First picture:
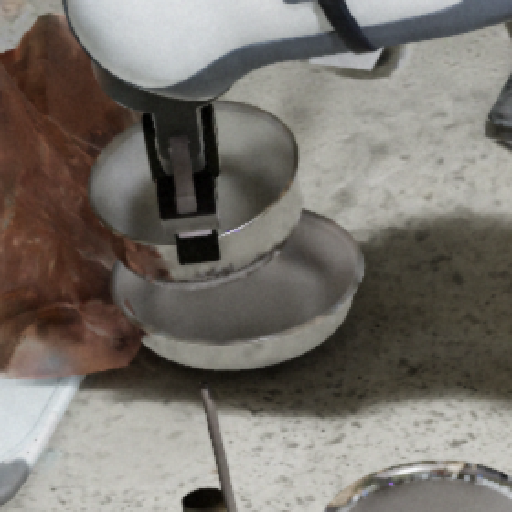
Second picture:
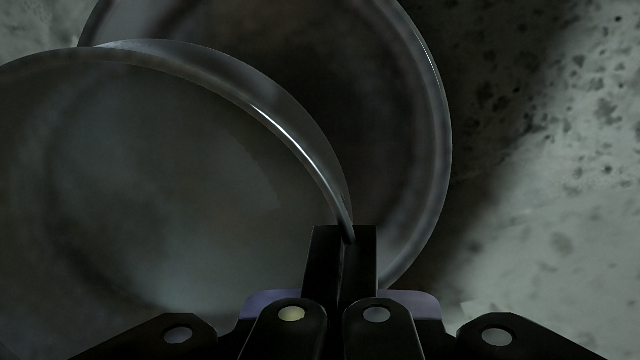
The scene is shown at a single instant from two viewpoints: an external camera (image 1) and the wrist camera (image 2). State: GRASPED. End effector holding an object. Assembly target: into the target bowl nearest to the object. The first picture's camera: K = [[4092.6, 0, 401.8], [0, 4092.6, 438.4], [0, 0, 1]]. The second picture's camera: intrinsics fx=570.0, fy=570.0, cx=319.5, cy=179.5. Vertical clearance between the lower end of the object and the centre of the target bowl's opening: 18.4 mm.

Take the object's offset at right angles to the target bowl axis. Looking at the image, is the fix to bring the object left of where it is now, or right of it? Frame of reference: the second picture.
The fix is to bring it right.
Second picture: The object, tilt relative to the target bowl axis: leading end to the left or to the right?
left
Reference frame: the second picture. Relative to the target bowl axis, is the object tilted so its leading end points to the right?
no
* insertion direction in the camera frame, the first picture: [0.07, 0.81, 0.58]
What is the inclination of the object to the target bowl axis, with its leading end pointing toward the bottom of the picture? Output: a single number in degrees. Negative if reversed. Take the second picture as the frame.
-6.6
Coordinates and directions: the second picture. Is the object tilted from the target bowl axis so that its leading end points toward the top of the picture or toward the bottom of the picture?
up
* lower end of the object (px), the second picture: [188, 198]
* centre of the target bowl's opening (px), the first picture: [236, 270]
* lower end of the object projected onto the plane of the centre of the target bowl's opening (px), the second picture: [214, 180]
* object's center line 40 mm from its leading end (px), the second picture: [136, 272]
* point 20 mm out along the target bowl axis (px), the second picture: [216, 164]
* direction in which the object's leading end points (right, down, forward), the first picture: [0.17, 0.70, 0.69]
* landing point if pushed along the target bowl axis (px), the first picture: [212, 261]
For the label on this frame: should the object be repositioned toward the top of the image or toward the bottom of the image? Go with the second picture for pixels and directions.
Top
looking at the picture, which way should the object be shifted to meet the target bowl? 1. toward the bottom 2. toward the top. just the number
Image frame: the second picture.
2
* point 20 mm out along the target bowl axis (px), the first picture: [232, 238]
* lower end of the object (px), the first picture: [209, 231]
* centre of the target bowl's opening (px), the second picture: [242, 147]
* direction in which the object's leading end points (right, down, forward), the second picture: [0.12, -0.42, 0.90]
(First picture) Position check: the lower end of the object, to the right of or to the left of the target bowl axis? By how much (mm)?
left, 11.8 mm
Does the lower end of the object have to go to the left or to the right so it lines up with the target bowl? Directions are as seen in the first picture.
right
